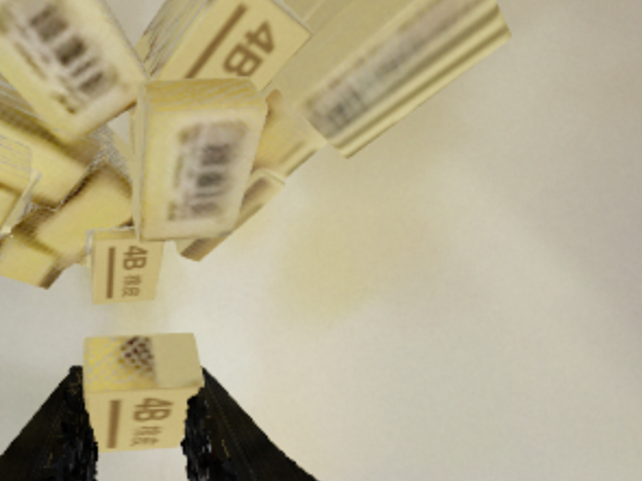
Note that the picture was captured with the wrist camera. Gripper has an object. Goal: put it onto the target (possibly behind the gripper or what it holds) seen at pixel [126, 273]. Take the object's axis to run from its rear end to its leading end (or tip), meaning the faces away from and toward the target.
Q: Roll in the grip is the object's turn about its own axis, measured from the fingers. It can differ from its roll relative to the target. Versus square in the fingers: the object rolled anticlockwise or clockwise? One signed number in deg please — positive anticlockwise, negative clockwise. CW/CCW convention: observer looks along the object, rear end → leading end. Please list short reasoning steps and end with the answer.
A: Across its leading end, its midline runs from (83, 374) to (182, 369)
Square in the fingers, that would run from (84, 376) to (183, 367)
So it's rolled about 5° clockwise
So: -5

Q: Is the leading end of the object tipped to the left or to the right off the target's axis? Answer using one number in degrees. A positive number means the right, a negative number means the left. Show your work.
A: Leading end at (133, 371)
10 mm back along its center line: (138, 419)
If it were straight, that would be at (141, 418)
The difference has a component of 2.7 px to the left
At about 5.07 px/mm, that's 2.7 / 5.07 = 0.5 mm
Its rear end leans asin(0.5 / 10) = 3° that way, so its leading end points to the right
So: 3

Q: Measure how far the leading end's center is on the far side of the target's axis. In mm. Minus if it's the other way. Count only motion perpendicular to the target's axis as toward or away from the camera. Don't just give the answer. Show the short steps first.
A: Leading end at (133, 371), target at (126, 273)
Gap along the axis ≈ 29.6 mm
Pushed straight on, it lands at (117, 264)
Its miss has a component of 9.9 px nearer to the camera
Scale that way ≈ 2.41 px/mm
Offset = 9.9 / 2.41 = 4.1 mm
So: -4.1

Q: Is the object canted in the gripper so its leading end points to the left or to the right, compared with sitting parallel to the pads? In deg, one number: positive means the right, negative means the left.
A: -4

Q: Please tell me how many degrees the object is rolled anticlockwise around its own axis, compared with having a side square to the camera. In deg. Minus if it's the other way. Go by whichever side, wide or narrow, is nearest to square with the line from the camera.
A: -6
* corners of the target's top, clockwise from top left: (92, 239), (167, 234), (155, 301), (91, 306)
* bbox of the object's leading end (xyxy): [82, 329, 195, 405]
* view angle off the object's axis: 64°
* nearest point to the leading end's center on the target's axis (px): (144, 378)
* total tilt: 3°
